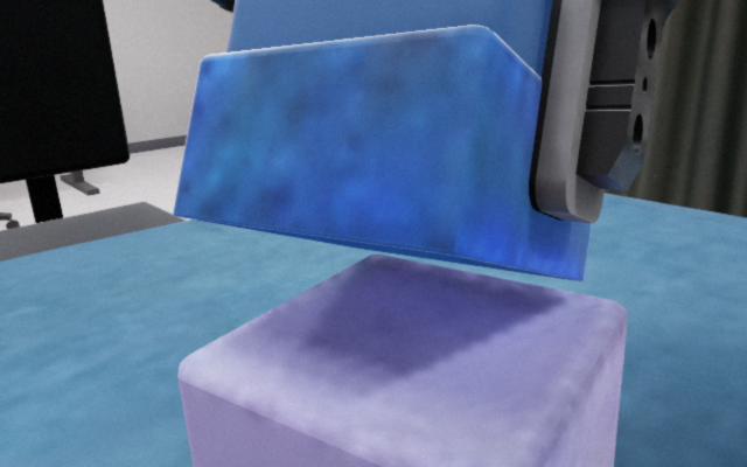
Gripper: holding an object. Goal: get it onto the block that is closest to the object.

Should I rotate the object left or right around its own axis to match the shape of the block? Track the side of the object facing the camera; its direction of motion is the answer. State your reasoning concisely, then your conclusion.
Across its bottom, its midline runs from (279, 234) to (537, 272)
Matched to the block, that would run from (276, 234) to (539, 273)
So it's rolled about 2° left
=> Right

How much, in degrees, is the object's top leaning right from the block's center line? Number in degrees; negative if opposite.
11

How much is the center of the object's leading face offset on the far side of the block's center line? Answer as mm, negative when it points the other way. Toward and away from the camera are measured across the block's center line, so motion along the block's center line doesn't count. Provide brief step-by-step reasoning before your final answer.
Bottom at (388, 250), block at (414, 326)
Gap along the axis ≈ 15.3 mm
Pushed straight on, it lands at (391, 317)
Its miss has a component of 9.3 px away from the camera
Scale that way ≈ 2.16 px/mm
Offset = 9.3 / 2.16 = 4.3 mm
=> 4.3

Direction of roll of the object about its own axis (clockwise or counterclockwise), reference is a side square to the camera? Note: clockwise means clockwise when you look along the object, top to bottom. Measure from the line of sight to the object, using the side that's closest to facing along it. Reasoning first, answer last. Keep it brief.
Across its bottom, its midline runs from (279, 234) to (537, 272)
Square to the camera, that would run from (238, 226) to (541, 275)
So it's rolled about 34° clockwise
=> Clockwise

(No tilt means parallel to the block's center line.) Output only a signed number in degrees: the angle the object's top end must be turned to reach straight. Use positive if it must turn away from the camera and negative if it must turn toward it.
-21

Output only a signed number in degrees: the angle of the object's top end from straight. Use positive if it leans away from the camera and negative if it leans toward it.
21

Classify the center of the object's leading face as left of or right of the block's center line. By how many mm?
Left, 4.9 mm

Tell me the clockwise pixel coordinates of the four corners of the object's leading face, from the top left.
(164, 214), (453, 255), (587, 283), (358, 248)

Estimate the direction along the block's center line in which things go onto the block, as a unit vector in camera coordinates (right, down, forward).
[0.04, 0.95, 0.31]

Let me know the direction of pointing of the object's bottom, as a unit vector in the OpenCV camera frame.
[-0.16, 0.99, -0.04]
